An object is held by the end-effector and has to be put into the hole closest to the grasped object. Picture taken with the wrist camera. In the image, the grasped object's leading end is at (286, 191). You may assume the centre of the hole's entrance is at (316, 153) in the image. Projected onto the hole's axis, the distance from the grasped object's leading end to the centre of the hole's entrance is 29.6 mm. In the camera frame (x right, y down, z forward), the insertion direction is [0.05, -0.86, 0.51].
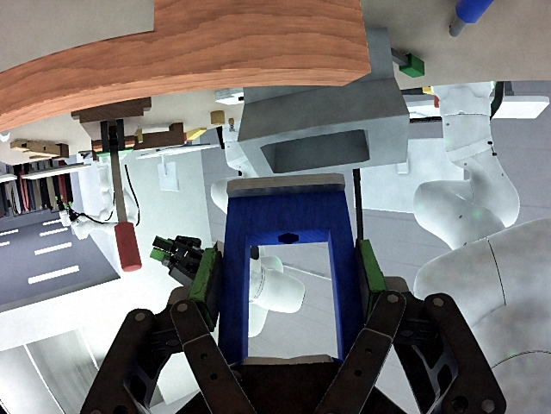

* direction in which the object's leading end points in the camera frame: [-0.01, -0.83, 0.56]
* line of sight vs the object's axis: 53°
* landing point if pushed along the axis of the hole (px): (287, 154)

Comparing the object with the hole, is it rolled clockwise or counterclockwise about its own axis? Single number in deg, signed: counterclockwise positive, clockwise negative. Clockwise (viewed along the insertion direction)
-13

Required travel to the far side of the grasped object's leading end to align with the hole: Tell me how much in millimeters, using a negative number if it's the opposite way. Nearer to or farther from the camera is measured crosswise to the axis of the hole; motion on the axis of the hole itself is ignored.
-1.4

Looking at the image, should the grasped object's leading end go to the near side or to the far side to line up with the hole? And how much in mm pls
near side, 1.4 mm

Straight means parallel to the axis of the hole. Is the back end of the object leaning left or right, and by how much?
Right, 4°

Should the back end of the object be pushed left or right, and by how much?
Left, 4°

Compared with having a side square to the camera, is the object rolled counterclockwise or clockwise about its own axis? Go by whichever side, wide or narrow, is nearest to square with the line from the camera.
counterclockwise

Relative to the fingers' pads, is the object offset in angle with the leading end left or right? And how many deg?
0°

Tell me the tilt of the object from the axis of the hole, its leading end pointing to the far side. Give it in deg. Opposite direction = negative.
3

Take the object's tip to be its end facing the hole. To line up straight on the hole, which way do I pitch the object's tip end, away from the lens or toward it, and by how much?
Toward the lens, 3°
